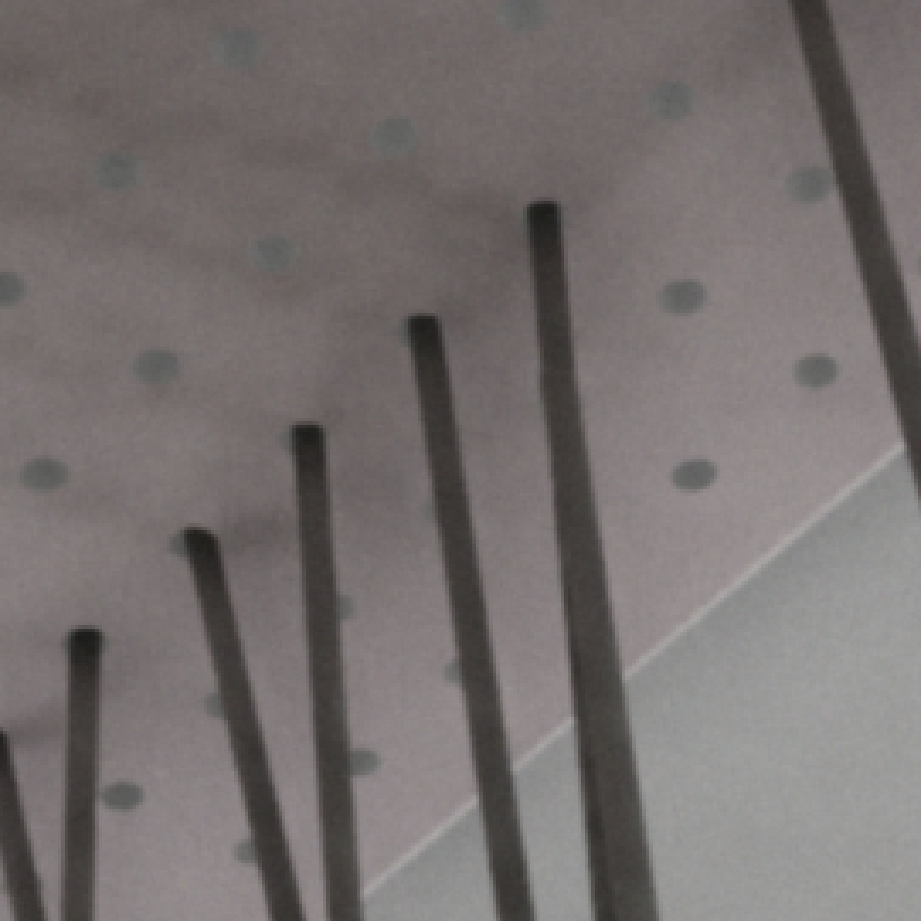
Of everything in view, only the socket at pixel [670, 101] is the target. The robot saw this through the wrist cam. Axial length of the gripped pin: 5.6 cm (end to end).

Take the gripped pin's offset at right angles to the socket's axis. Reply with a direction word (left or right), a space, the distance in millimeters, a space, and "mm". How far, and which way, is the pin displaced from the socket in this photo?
left 7.5 mm
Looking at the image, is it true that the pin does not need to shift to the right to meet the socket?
No
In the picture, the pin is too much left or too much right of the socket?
Too much left
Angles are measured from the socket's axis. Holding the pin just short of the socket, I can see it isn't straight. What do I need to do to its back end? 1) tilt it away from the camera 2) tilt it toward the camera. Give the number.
1
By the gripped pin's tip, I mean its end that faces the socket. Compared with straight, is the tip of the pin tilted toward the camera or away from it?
The tip is tilted 3° away from the camera.
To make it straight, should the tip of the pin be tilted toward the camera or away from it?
The tip should be tilted 3° toward the camera.
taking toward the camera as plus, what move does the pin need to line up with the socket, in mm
-1.8 mm
